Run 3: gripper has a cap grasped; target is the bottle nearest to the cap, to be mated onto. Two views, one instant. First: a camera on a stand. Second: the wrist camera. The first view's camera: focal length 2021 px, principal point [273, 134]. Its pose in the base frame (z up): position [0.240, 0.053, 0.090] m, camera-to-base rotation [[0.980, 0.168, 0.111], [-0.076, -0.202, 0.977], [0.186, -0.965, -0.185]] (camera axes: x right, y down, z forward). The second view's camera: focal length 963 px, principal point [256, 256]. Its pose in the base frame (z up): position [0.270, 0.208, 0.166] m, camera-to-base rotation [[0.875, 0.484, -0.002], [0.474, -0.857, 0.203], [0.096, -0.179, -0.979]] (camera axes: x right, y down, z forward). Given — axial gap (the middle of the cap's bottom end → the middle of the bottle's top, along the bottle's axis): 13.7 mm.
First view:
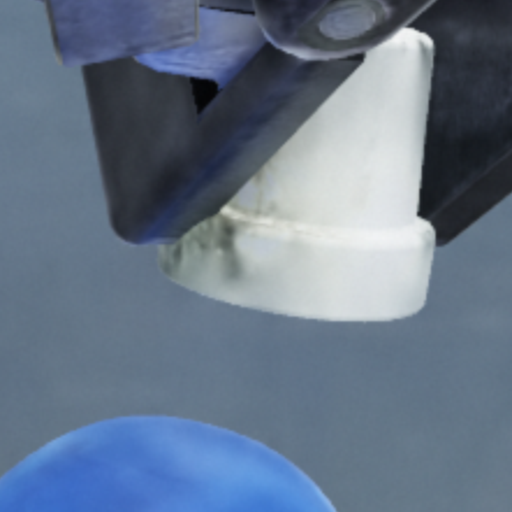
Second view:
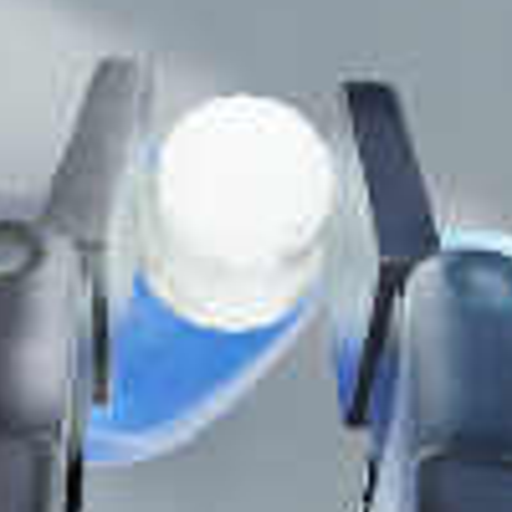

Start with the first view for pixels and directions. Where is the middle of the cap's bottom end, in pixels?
[290, 283]

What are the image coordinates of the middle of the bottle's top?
[177, 437]

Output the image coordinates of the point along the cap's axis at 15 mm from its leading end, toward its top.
[314, 126]

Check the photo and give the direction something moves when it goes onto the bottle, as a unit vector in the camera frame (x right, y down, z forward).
[-0.19, 0.96, 0.18]

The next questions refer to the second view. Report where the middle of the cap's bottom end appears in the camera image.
[232, 235]

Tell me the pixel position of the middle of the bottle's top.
[146, 273]

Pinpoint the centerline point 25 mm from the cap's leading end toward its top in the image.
[245, 178]

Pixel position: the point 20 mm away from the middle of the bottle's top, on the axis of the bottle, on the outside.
[144, 247]

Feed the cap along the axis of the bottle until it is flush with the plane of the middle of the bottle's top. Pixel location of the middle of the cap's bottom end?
[225, 254]

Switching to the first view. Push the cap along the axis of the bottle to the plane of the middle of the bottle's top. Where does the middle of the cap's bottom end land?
[262, 421]

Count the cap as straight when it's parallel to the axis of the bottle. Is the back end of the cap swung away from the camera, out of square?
Yes

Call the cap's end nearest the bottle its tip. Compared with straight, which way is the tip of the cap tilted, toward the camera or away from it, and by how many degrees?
Toward the camera, 1.6°

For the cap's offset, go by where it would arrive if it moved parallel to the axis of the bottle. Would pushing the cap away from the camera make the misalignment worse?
Yes

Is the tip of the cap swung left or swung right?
It's swung right.
